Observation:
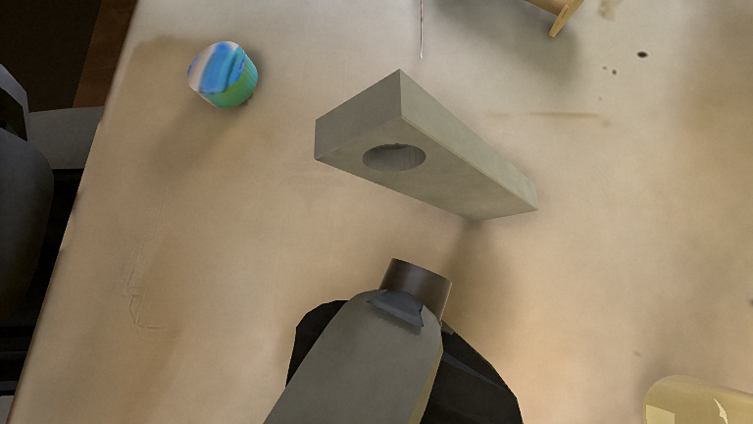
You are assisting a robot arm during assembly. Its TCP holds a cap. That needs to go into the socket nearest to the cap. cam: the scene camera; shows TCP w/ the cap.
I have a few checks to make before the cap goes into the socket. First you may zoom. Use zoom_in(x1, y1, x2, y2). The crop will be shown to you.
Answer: zoom_in(320, 70, 560, 310)
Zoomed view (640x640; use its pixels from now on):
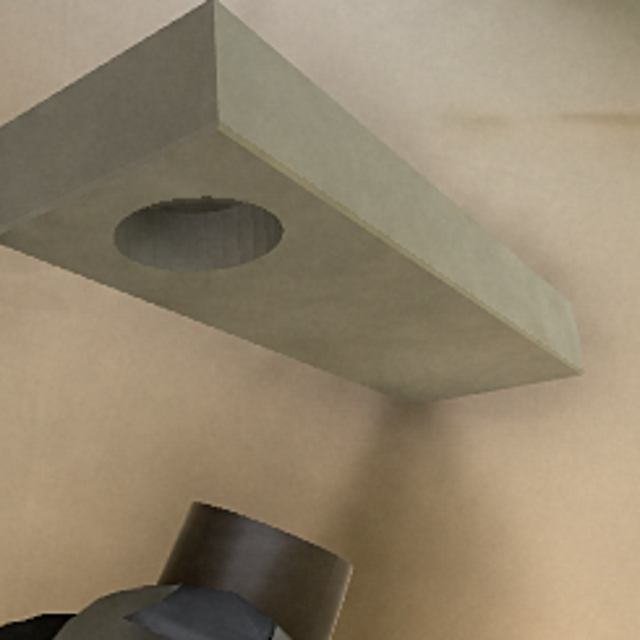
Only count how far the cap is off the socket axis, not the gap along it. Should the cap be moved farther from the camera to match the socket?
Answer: No
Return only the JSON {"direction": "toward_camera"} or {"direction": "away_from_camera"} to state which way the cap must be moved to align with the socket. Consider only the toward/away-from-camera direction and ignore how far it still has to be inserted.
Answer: {"direction": "toward_camera"}
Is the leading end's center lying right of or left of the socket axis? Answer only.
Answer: Right
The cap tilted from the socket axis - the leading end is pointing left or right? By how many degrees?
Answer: 23 deg right
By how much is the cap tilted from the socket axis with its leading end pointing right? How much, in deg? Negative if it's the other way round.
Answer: 23
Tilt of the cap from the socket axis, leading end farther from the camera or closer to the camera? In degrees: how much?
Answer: 0 deg
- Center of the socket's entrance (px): (197,237)
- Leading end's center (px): (270,535)
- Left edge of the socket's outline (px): (113,242)
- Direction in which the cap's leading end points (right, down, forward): [0.38, -0.90, 0.21]
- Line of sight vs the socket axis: 65 deg
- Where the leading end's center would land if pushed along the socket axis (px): (255,243)
